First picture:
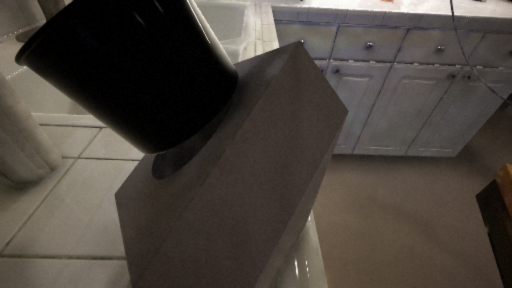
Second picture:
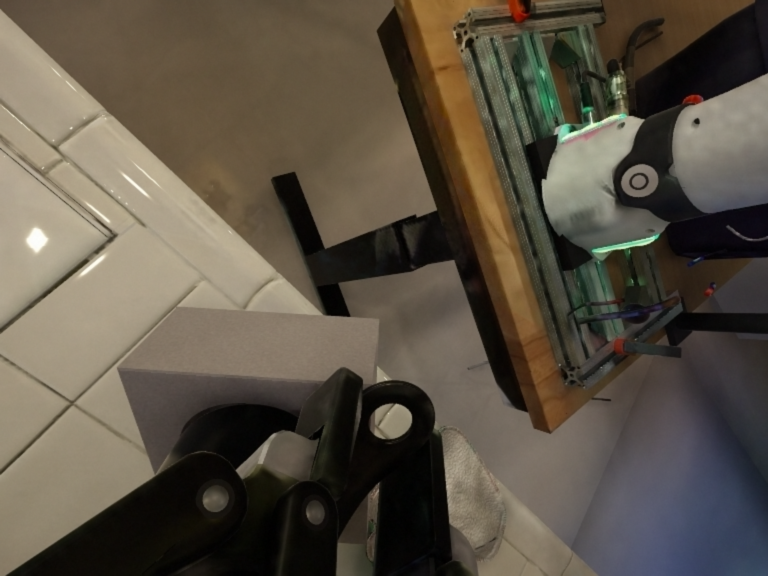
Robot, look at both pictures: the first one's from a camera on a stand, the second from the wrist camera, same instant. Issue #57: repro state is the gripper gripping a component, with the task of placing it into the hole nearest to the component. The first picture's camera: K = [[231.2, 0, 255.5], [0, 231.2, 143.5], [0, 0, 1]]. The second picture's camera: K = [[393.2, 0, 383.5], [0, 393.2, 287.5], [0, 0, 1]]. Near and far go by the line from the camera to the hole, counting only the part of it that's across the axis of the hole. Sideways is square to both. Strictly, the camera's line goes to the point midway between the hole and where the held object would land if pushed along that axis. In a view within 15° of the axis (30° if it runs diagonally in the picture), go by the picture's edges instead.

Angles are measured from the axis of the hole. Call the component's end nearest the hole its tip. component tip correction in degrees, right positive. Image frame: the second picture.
3
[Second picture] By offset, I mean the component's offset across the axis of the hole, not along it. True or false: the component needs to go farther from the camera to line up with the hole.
True
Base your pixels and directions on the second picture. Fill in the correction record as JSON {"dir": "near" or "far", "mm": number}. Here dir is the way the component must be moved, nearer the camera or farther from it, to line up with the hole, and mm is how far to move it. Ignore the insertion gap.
{"dir": "far", "mm": 7}
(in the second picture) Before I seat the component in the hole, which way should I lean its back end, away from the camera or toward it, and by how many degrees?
Away from the camera, by 10 degrees.
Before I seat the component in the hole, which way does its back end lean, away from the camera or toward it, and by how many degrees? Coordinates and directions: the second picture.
Toward the camera, by 10 degrees.
